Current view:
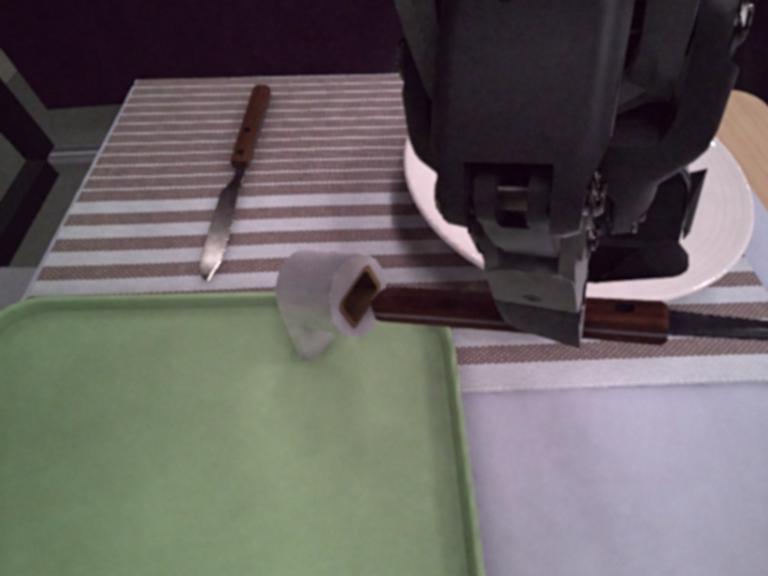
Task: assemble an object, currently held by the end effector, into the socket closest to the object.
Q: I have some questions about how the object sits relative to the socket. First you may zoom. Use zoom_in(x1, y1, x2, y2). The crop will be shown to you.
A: zoom_in(280, 190, 490, 400)
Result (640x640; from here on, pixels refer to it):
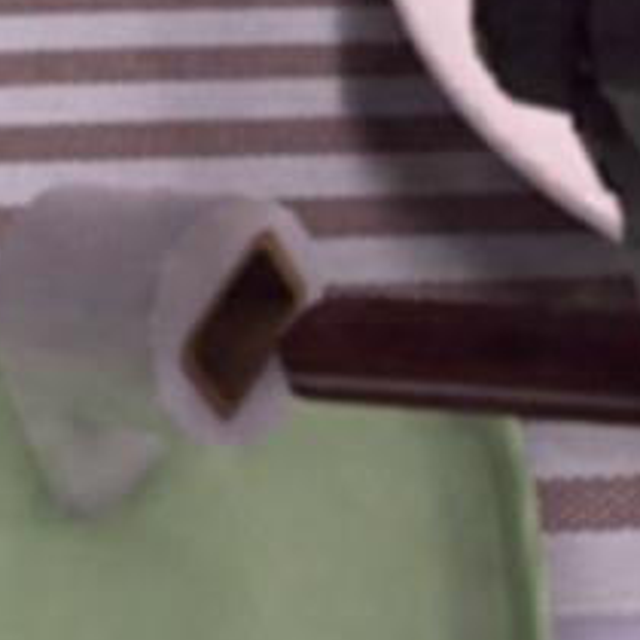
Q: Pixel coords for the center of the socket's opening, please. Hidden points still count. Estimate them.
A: [246, 324]
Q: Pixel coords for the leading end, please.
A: [297, 344]
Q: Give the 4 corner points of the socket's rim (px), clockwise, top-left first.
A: [262, 238], [299, 299], [230, 410], [186, 350]
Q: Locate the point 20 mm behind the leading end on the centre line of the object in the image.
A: [428, 355]
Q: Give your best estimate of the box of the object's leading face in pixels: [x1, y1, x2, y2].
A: [264, 293, 328, 397]
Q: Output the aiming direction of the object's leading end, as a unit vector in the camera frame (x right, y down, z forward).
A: [-0.84, -0.05, 0.54]
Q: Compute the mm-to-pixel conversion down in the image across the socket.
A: 7.2
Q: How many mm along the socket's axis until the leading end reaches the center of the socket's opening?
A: 7.5 mm
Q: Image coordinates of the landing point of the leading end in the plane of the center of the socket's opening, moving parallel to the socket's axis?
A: [255, 336]
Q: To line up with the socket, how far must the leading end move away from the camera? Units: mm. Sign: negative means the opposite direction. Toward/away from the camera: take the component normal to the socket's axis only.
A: -2.4
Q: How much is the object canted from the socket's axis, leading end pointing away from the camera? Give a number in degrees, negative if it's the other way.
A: -4
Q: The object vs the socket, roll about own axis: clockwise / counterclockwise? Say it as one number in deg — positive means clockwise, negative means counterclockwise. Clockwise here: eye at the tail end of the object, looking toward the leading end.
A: 19
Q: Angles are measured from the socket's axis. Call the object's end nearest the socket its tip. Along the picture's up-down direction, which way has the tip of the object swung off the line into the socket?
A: Downward
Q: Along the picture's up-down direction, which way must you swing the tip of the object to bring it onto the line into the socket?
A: Upward
